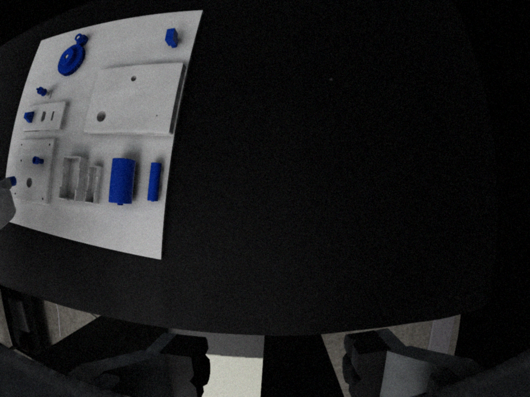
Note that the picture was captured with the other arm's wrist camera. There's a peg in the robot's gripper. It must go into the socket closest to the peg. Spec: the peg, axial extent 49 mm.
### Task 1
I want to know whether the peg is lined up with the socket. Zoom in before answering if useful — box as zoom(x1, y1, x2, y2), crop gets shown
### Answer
zoom(0, 140, 100, 240)
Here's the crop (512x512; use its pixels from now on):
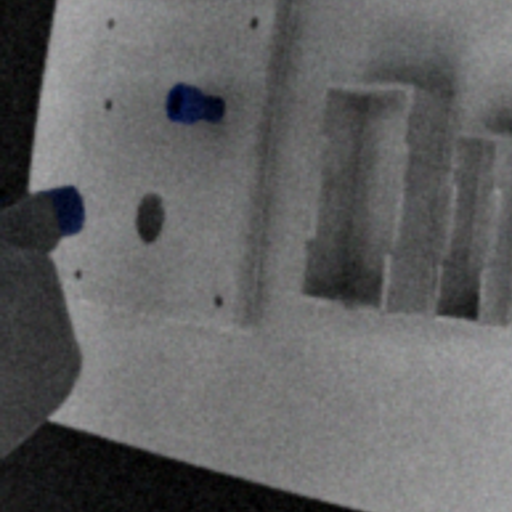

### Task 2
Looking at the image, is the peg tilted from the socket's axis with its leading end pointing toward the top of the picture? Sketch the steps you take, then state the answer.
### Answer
Leading end at x=73, y=209
10 mm back along its center line: x=50, y=214
If it were straight, that would be at x=50, y=207
The difference has a component of 7.6 px toward the bottom of the picture
At about 3.18 px/mm, that's 7.6 / 3.18 = 2.4 mm
Its tail end leans asin(2.4 / 10) = 14° that way, so its leading end points toward the top of the picture
So: Yes

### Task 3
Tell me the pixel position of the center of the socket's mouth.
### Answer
x=149, y=217

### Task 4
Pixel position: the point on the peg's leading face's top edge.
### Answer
x=71, y=184

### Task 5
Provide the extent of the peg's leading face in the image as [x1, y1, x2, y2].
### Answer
[61, 184, 85, 234]

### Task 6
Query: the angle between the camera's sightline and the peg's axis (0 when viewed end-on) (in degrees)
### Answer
57 degrees

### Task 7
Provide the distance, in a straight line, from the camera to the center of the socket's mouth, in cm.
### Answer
52.7 cm

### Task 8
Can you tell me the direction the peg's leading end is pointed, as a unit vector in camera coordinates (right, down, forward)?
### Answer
[0.04, -0.21, 0.98]

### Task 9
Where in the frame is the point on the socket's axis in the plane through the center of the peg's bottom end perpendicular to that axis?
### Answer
x=73, y=209

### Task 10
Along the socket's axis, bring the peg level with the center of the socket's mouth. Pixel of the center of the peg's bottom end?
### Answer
x=149, y=217
